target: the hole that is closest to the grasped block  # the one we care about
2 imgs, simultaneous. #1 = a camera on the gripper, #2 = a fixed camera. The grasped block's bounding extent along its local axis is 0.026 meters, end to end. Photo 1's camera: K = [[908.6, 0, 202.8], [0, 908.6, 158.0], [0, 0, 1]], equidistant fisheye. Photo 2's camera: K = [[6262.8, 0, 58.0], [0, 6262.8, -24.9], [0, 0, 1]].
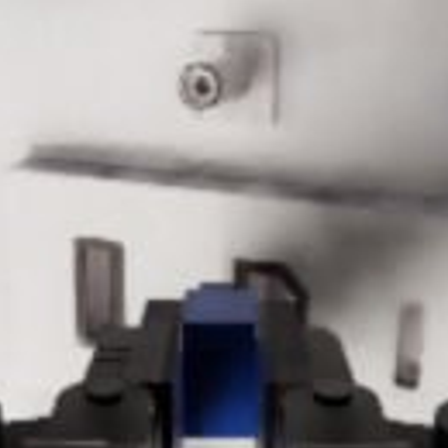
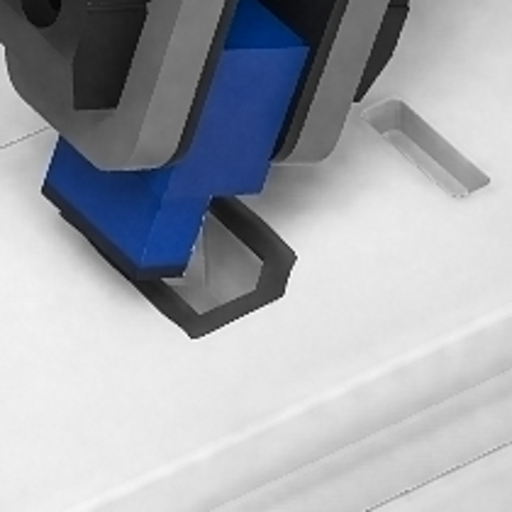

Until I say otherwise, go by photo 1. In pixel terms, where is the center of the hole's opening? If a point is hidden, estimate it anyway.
[268, 322]
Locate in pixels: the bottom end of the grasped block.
[220, 324]
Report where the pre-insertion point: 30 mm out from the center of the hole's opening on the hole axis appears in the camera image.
[202, 382]
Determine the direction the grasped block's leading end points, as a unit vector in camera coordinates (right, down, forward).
[0.03, -0.18, 0.98]
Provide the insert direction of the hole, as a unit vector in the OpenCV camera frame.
[0.42, -0.16, 0.89]
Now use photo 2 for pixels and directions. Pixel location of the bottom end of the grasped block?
[119, 233]
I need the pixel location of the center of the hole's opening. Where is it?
[190, 246]
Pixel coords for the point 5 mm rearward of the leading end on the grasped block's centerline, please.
[134, 188]
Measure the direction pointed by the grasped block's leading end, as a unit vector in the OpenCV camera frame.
[-0.28, 0.87, 0.39]
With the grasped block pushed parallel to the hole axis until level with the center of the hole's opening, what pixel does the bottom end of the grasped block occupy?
[121, 275]
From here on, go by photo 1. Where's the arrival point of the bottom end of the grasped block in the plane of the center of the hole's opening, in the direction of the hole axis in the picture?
[231, 315]
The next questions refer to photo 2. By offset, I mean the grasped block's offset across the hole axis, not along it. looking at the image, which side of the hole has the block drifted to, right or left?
left
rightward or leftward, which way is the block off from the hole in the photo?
leftward
